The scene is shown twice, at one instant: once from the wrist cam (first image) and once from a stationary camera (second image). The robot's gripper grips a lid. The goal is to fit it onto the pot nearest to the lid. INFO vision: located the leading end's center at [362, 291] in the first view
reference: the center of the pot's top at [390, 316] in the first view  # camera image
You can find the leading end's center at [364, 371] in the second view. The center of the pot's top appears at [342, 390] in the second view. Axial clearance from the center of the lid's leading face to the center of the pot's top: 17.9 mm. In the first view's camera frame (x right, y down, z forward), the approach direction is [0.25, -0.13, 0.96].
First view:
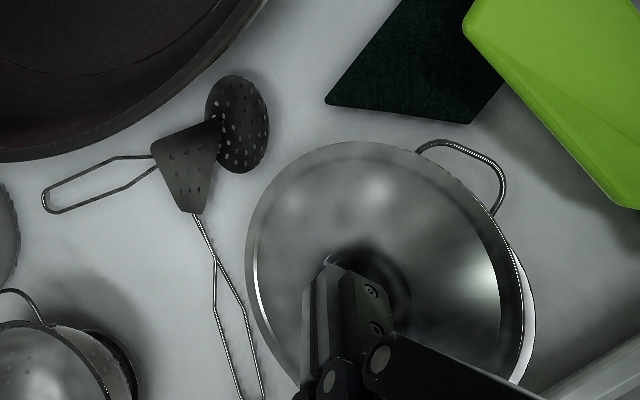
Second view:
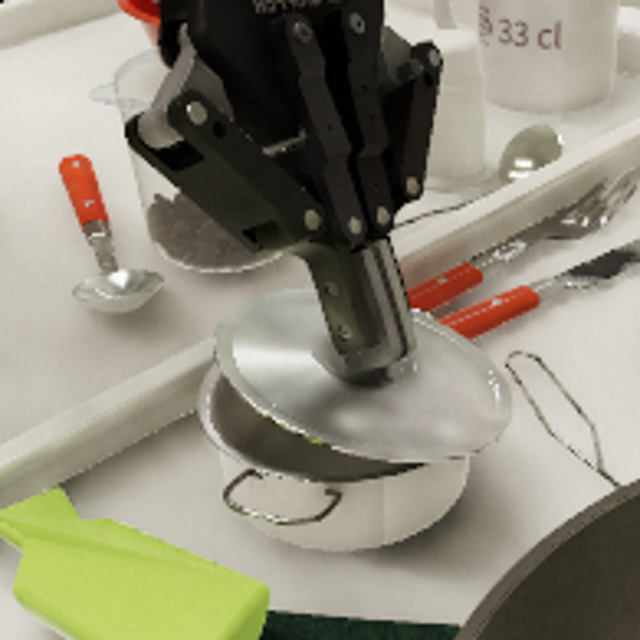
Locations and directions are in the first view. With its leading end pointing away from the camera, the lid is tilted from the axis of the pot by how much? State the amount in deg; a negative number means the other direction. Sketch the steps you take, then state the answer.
Leading end at [362, 291]
10 mm back along its center line: [348, 301]
If it were straight, that would be at [357, 301]
The difference has a component of 3.9 px further from the camera
At about 2.98 px/mm, that's 3.9 / 2.98 = 1.3 mm
Its back end leans asin(1.3 / 10) = 7° that way, so its leading end points nearer to the camera
=> -7
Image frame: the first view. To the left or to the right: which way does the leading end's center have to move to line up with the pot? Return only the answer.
right
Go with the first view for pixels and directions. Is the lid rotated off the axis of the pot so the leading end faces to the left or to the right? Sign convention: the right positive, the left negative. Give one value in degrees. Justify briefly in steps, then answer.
Leading end at [362, 291]
10 mm back along its center line: [348, 301]
If it were straight, that would be at [357, 301]
The difference has a component of 8.3 px to the left
At about 3.2 px/mm, that's 8.3 / 3.2 = 2.6 mm
Its back end leans asin(2.6 / 10) = 15° that way, so its leading end points to the right
=> +15
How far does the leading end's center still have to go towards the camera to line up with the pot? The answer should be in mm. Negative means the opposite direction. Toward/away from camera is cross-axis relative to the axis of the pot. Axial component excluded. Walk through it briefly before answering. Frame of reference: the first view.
The first view: leading end at [362, 291], pot at [390, 316]
The second view: leading end at [364, 371], pot at [342, 390]
Let g be the gap along the axis, d the offset away from the first view's camera, and s the offset to the right in the first view
s ≈ -12.3 mm
In the first view it looks -5.4 mm out along the axis: 0.39 g + 0.92 d + 0.08 s = -5.4
In the second view it looks 5.7 mm out along the axis: 0.82 g + 0.54 d + 0.18 s = 5.7
Solving: g = 17.8 mm, d = -12.3 mm
=> -12.3
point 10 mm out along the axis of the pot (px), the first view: [388, 327]
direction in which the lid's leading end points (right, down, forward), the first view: [0.52, -0.16, 0.84]
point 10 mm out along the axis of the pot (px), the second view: [340, 366]
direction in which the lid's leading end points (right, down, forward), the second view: [-0.24, 0.82, 0.51]
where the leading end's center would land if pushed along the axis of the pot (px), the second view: [366, 415]
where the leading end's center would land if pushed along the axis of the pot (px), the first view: [370, 275]
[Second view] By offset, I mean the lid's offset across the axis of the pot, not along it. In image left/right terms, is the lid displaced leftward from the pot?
No
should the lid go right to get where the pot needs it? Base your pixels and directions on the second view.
no
